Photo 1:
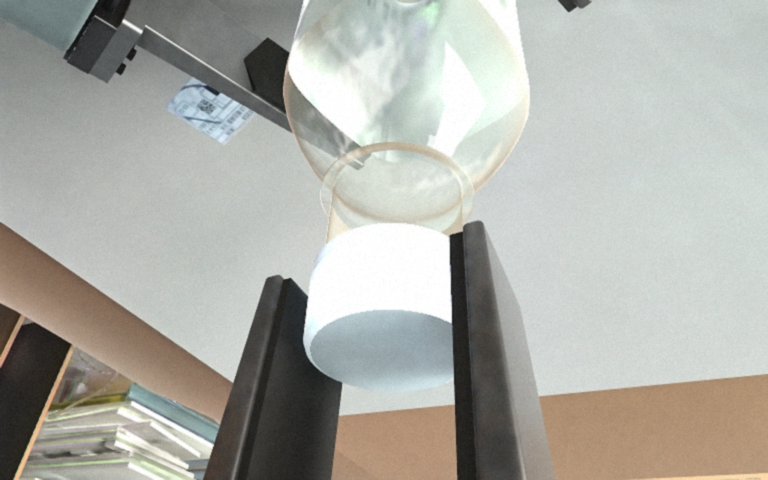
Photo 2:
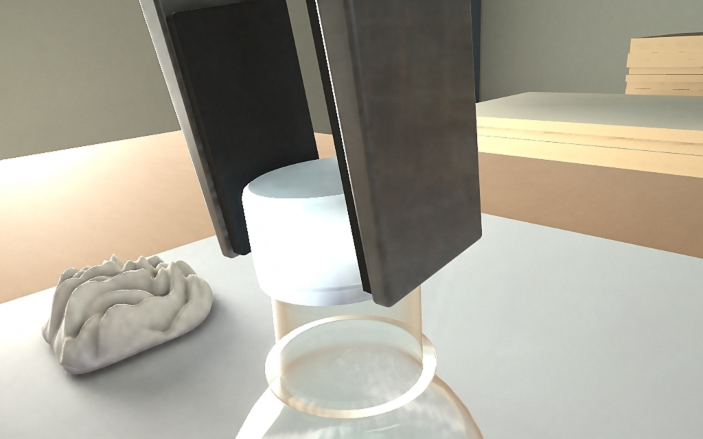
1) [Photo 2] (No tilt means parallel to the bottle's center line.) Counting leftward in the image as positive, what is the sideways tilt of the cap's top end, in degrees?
4°
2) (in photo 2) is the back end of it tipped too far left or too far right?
left
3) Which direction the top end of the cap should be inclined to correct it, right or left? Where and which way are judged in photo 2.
It should be inclined to the right.
